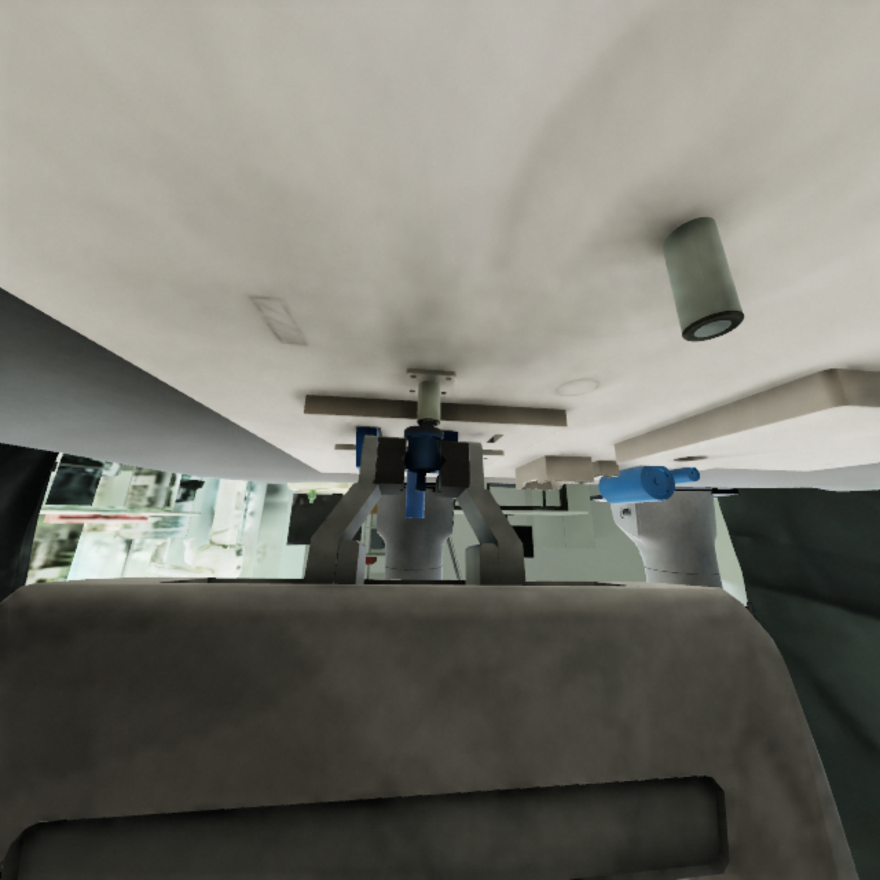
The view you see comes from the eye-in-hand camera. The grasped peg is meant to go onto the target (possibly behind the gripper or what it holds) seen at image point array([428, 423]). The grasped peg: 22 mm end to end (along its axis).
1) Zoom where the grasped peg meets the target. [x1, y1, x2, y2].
[340, 380, 480, 520]
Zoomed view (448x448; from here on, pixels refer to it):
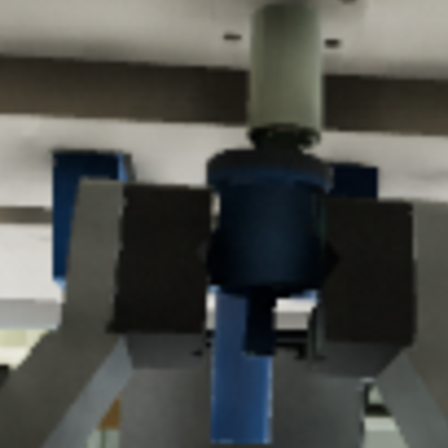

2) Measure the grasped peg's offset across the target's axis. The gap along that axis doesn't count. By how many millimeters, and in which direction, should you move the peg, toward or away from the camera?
3.8 mm toward the camera

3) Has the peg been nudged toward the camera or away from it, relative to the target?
Away from it

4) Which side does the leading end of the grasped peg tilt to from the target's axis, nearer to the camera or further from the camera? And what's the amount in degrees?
1.6 deg nearer

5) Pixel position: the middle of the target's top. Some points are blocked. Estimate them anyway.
(284, 141)

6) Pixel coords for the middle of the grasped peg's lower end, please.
(269, 163)

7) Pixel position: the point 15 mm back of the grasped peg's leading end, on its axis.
(262, 292)

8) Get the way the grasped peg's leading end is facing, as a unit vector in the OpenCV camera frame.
[0.04, -0.97, 0.23]

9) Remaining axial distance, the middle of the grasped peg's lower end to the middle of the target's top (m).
0.0015 m

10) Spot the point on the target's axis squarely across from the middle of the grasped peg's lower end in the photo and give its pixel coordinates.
(284, 154)

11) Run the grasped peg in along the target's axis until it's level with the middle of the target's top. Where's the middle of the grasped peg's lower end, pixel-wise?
(269, 151)
